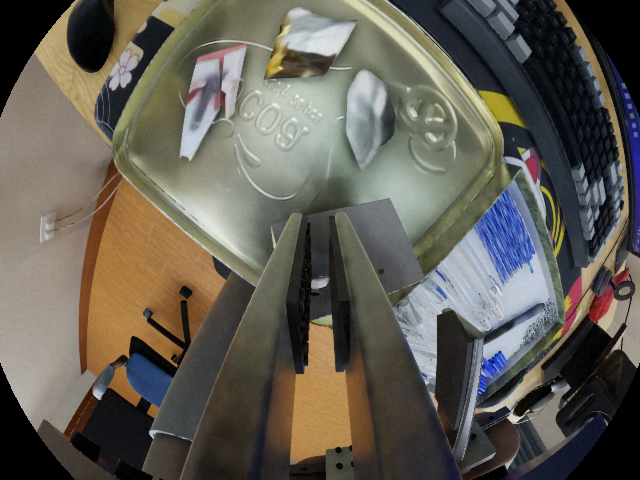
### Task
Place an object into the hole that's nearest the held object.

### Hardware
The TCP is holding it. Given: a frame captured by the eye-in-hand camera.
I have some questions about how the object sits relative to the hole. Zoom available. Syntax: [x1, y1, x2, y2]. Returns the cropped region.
[260, 240, 360, 340]
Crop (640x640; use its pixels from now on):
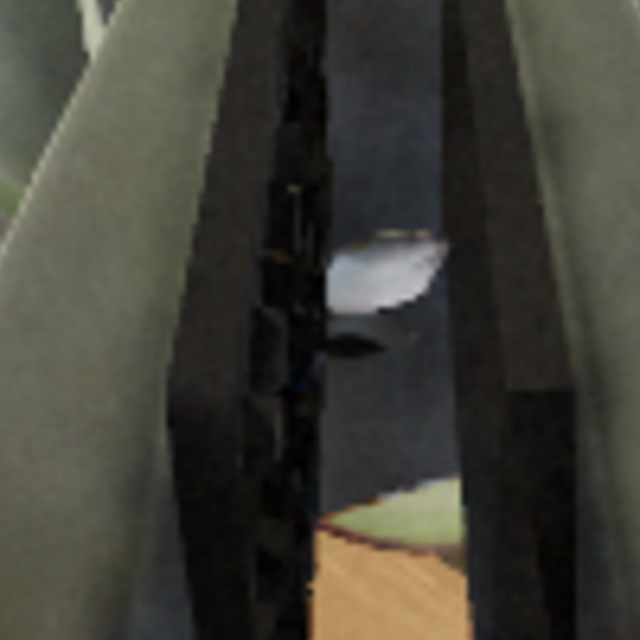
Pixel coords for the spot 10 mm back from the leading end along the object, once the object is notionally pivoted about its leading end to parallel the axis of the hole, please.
(384, 269)
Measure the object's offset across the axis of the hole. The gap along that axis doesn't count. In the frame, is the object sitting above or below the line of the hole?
Above
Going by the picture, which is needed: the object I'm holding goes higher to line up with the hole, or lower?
lower
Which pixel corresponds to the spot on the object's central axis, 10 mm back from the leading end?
(381, 268)
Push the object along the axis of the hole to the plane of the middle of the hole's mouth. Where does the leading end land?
(356, 309)
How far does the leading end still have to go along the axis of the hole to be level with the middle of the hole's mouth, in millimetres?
Unclear from nearly end-on: about 2 to 13 mm. A look from the side would help.
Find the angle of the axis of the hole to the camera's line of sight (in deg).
11
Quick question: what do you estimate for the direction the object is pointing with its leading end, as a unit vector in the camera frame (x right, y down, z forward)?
[-0.12, 0.37, 0.92]
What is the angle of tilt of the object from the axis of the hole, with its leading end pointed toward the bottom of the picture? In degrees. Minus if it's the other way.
0
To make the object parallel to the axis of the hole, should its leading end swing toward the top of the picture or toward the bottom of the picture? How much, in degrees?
0°
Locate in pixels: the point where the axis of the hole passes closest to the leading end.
(363, 325)
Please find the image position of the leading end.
(363, 299)
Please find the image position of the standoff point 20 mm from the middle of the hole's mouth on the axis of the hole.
(400, 277)
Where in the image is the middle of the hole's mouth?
(356, 334)
